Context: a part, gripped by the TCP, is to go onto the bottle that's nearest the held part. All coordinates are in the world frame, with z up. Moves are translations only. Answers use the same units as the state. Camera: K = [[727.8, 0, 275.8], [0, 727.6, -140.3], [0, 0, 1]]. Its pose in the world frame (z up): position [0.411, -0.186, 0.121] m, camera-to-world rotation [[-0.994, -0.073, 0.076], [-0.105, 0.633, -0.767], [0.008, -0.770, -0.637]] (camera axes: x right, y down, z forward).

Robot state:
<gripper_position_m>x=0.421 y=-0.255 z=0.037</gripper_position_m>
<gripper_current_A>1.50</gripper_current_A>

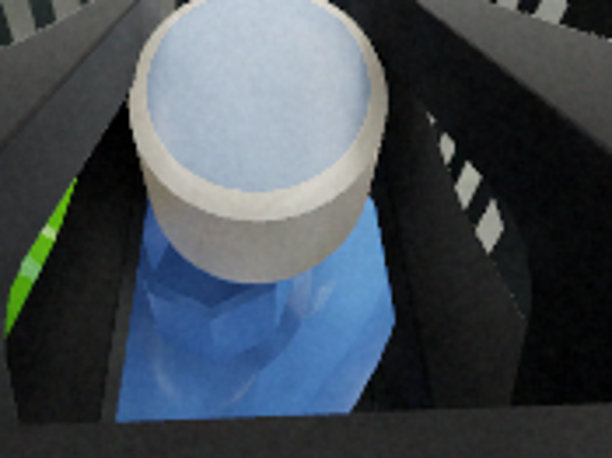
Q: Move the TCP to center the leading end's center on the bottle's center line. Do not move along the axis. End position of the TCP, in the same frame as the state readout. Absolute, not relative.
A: x=0.427 y=-0.252 z=0.037
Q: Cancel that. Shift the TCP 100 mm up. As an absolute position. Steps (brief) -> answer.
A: Now at x=0.421 y=-0.255 z=0.037
Move by x=0.000 y=0.000 z=0.100
x: 0.421 + 0.000 = 0.421
y: -0.255 + 0.000 = -0.255
z: 0.037 + 0.100 = 0.137
So: x=0.421 y=-0.255 z=0.137
